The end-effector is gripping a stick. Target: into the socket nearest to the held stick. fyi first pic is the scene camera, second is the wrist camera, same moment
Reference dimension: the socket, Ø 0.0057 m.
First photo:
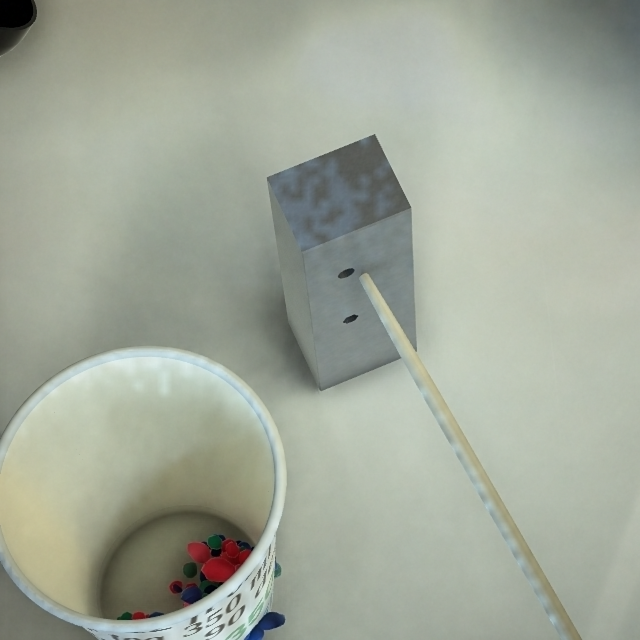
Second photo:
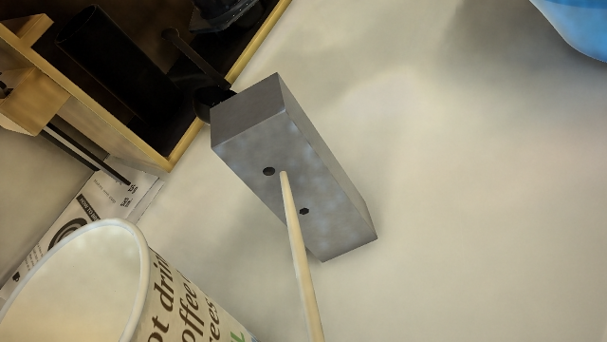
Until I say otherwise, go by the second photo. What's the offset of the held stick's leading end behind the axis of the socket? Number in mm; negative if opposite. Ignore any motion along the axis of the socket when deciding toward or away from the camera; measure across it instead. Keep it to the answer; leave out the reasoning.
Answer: 1.3
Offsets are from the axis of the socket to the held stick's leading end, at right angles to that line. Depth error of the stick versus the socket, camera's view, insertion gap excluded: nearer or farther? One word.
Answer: farther
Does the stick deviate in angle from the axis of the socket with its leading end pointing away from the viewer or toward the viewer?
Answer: Away
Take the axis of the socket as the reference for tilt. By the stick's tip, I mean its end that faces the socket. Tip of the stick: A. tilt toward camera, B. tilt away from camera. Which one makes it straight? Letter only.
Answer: A
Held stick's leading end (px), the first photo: (363, 275)
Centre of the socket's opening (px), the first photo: (346, 273)
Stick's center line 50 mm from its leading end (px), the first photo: (434, 400)
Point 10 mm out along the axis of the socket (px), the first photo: (358, 299)
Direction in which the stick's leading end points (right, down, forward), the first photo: [-0.43, -0.77, 0.47]
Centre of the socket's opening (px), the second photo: (269, 171)
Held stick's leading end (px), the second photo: (282, 173)
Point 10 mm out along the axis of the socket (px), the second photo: (271, 187)
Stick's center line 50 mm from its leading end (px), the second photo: (299, 256)
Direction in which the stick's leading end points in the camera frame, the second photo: [-0.16, -0.61, 0.77]
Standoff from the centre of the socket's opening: 1.4 mm
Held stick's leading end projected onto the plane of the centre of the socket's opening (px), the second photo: (282, 171)
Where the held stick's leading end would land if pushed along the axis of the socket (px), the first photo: (361, 272)
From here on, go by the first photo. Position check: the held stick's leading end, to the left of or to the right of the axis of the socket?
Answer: Right
